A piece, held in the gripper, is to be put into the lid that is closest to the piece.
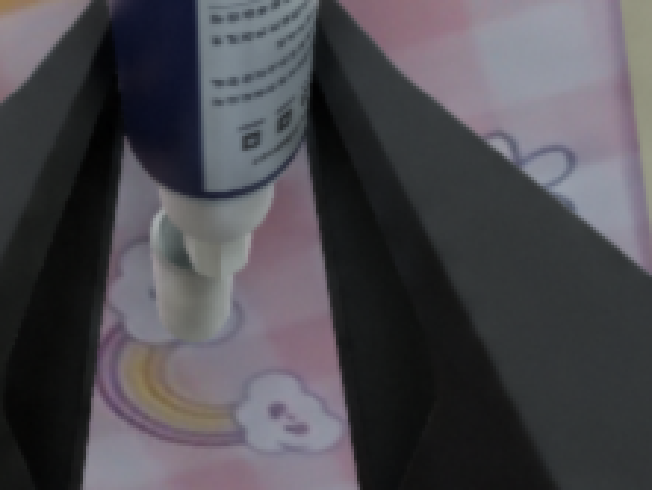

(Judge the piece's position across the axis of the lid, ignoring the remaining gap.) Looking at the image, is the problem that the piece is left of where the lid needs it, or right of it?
It's right of it.

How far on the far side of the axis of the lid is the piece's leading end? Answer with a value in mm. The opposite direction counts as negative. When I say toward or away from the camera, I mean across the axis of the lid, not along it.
-6.1

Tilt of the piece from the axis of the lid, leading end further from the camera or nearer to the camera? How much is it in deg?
further, 9 deg

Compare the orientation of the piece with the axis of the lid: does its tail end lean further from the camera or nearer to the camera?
nearer
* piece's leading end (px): [218, 241]
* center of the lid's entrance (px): [192, 232]
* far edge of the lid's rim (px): [192, 199]
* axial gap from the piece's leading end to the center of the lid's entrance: 5.0 mm
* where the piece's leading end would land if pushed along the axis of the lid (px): [218, 259]
